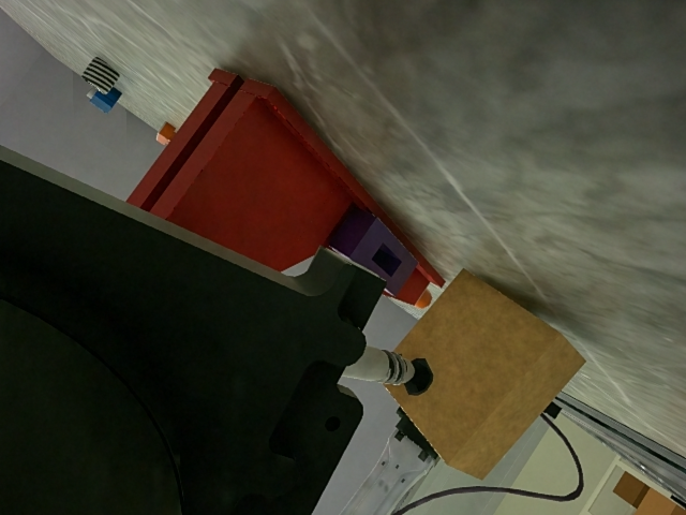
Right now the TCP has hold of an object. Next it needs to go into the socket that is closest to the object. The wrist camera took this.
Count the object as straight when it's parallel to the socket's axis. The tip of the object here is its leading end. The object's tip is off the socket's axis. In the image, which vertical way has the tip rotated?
Up
